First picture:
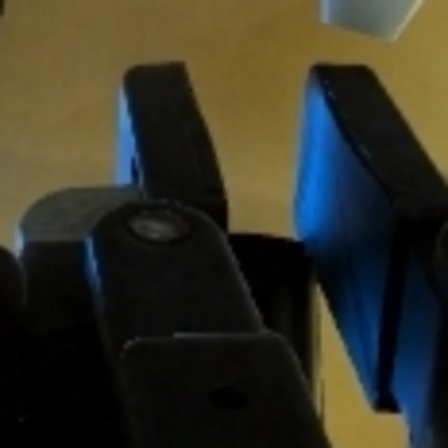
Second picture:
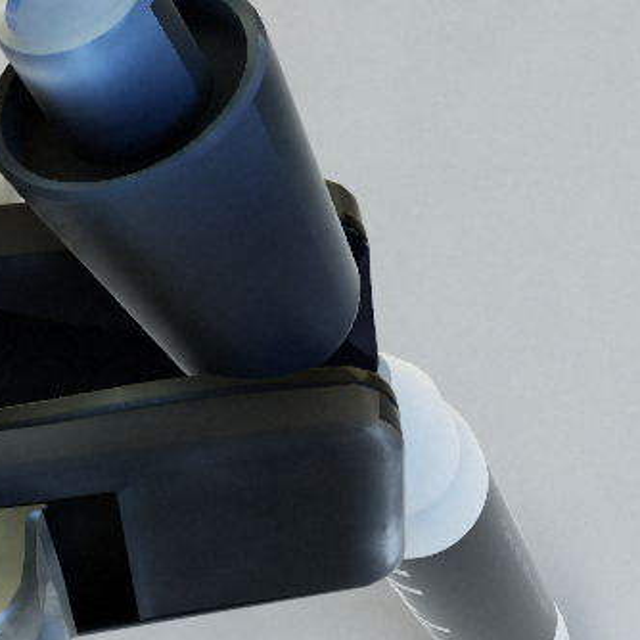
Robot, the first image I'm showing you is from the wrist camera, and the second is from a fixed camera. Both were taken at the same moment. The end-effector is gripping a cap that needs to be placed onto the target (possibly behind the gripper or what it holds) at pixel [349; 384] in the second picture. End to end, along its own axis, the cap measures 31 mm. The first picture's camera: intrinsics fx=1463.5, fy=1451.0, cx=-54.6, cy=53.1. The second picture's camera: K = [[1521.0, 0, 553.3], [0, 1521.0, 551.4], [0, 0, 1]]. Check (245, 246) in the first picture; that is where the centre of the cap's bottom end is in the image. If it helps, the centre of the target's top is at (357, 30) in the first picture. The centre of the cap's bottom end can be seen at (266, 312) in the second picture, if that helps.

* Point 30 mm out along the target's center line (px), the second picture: (252, 227)
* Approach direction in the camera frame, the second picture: [0.11, 0.28, 0.95]
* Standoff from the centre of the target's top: 26 mm
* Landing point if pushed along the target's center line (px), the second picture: (350, 436)
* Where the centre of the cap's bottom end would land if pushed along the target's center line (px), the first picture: (314, 19)
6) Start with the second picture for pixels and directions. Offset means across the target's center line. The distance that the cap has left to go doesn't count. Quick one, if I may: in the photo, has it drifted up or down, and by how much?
Down, 5 mm
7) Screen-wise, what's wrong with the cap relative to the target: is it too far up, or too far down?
It's too far down on the screen.
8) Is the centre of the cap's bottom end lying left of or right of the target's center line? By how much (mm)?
0 mm
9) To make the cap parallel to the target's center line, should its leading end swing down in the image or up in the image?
Up
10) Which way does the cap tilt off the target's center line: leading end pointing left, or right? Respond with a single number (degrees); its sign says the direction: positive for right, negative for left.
6
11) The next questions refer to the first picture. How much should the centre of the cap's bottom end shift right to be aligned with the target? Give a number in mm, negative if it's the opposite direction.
5
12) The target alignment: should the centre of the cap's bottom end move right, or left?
Right
